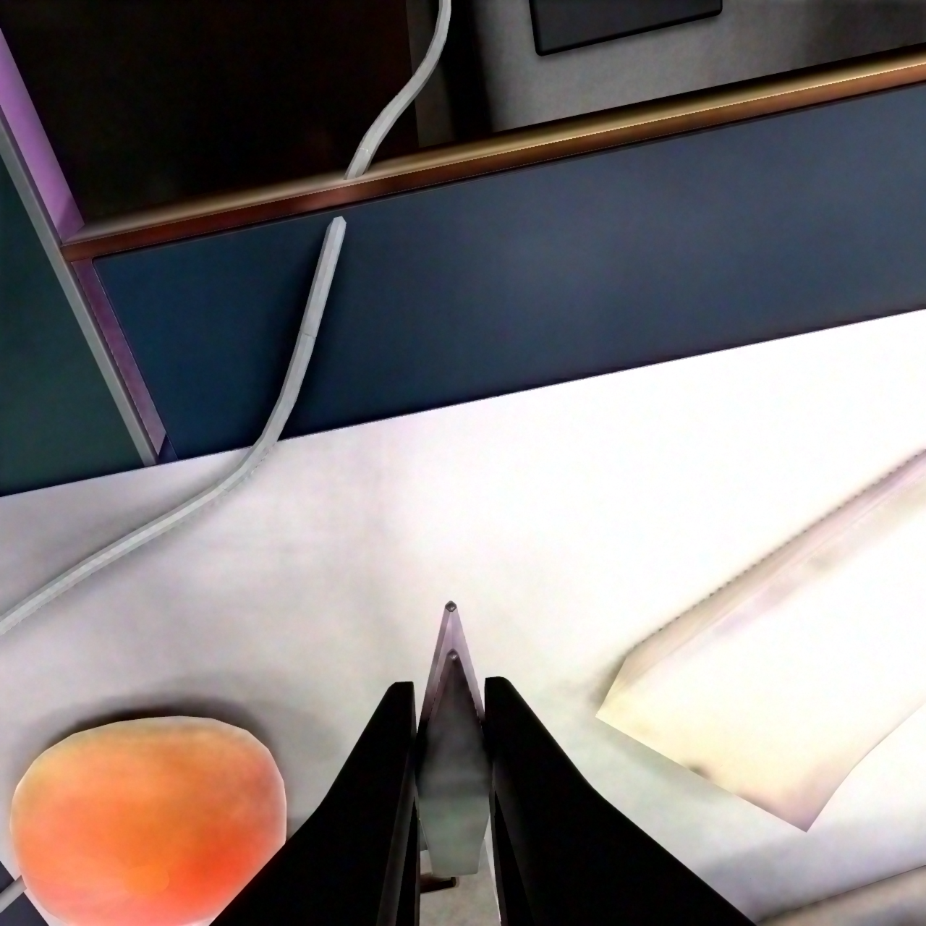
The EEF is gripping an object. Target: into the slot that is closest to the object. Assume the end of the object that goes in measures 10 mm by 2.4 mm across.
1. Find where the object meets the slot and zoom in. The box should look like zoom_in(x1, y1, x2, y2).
zoom_in(390, 776, 540, 926)
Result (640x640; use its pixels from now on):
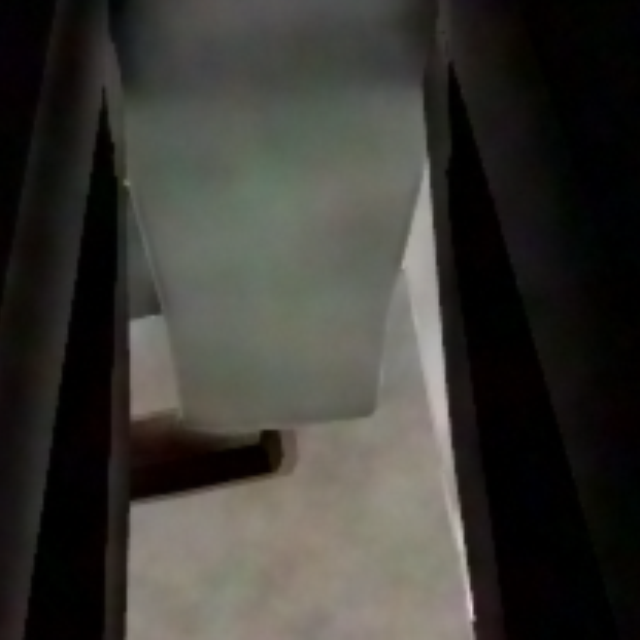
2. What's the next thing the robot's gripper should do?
Turn the object 7° counterclockwise, as seen from its rear end. Move the object 5.0 mm left and 1.7 mm up in the image. Then push it straight in.
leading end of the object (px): [279, 406]
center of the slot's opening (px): [180, 451]
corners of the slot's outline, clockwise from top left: [75, 432], [273, 394], [285, 471], [84, 510]
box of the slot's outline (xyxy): [75, 394, 285, 510]
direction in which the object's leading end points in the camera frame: [-0.01, 0.58, 0.81]
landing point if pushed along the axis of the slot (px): [266, 484]
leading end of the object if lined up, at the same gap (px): [182, 369]
